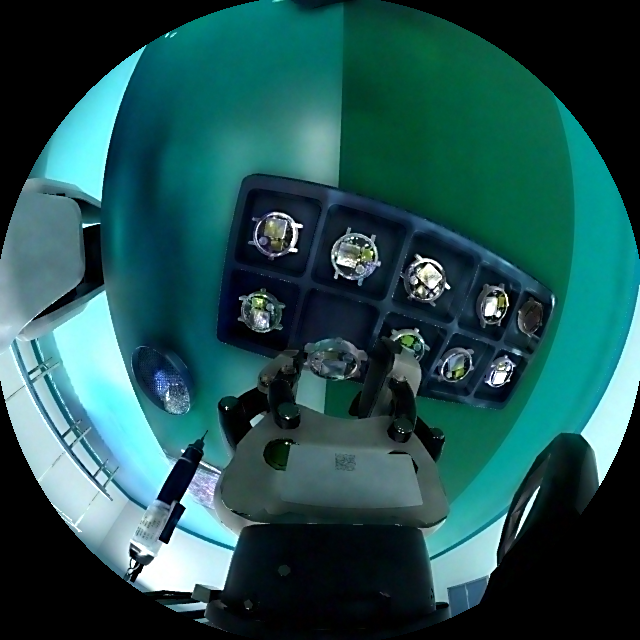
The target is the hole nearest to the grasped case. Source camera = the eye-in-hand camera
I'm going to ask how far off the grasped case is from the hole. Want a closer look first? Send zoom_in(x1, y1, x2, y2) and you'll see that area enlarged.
zoom_in(260, 250, 400, 390)
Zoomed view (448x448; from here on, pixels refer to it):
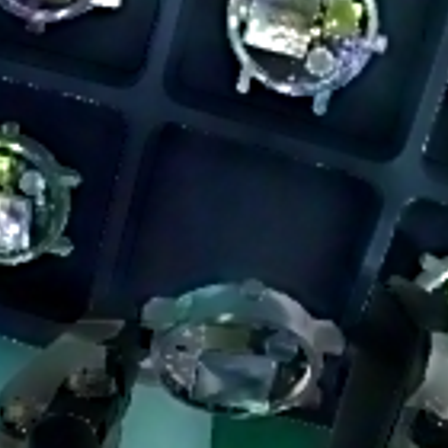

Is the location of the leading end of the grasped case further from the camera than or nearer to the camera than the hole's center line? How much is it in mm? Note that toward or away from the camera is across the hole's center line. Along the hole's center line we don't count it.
further, 4.0 mm

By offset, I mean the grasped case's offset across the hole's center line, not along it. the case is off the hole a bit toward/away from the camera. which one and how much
away, 4.0 mm

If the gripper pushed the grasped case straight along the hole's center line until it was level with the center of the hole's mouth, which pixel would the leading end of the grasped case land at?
(242, 278)

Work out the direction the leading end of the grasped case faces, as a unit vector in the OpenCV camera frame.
[0.09, -0.64, 0.76]

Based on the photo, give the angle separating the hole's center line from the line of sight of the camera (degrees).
23 degrees

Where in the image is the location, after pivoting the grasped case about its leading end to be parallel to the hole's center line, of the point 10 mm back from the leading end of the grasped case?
(235, 359)

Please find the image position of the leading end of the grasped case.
(237, 337)

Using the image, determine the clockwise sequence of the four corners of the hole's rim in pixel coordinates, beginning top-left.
(153, 117), (390, 186), (311, 391), (99, 333)

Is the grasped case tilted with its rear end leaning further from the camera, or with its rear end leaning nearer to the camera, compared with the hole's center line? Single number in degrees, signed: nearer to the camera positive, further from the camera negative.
-21

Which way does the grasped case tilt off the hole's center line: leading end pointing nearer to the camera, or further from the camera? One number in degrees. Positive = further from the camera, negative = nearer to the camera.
-21

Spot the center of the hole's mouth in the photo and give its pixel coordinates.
(238, 264)
